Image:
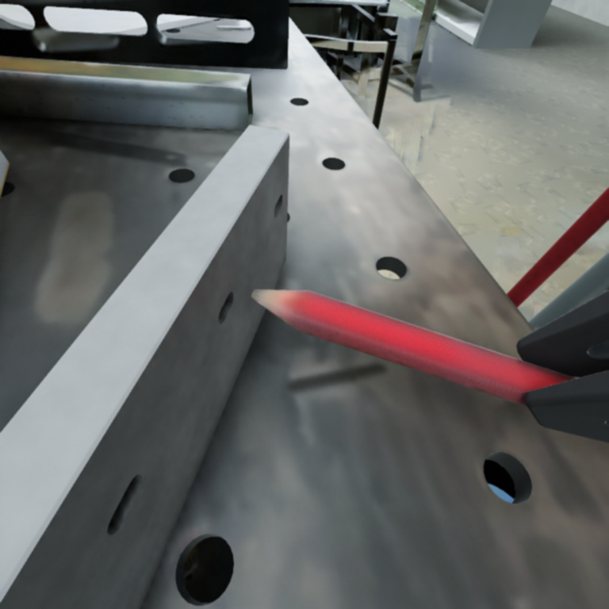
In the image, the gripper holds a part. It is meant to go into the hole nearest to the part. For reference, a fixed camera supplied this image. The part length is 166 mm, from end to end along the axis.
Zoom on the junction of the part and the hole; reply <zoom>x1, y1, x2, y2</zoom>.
<zoom>180, 190, 370, 380</zoom>
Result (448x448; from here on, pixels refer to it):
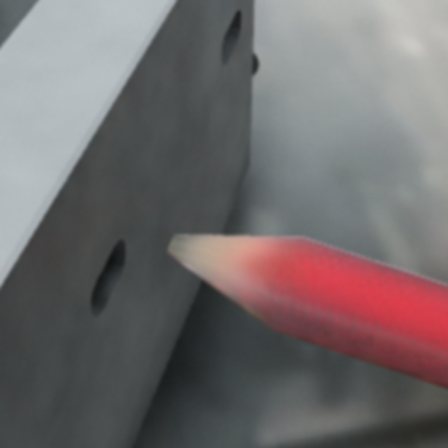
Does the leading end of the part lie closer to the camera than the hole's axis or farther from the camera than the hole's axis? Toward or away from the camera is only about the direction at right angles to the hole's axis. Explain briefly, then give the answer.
Leading end at (170,244), hole at (109,278)
Gap along the axis ≈ 7.0 mm
Pushed straight in, it lands at (116,230)
Its miss has a component of 4.4 px closer to the camera
Scale that way ≈ 2.67 px/mm
Offset = 4.4 / 2.67 = 1.6 mm
Final answer: closer
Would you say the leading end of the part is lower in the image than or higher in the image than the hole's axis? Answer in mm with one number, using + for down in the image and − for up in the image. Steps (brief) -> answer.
Leading end at (170,244), hole at (109,278)
Gap along the axis ≈ 7.0 mm
Pushed straight in, it lands at (116,230)
Its miss has a component of 47.5 px up in the image
Scale that way ≈ 8.15 px/mm
Offset = 47.5 / 8.15 = 5.8 mm
Final answer: -5.8
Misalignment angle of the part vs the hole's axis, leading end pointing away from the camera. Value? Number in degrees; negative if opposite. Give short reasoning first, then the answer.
If it were straight, the part would be seen about 75° from end-on
It's seen about 80° from end-on
Its tail end leans 80 - 75 = 5° farther from the camera, so its leading end points closer to the camera
Final answer: -5
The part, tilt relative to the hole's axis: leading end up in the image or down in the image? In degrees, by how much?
up, 4°
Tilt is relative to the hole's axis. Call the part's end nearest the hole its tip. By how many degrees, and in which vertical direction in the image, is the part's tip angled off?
4° up
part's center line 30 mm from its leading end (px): (406,321)
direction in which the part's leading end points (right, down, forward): [-0.95, -0.31, 0.02]
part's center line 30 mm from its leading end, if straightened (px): (413,303)
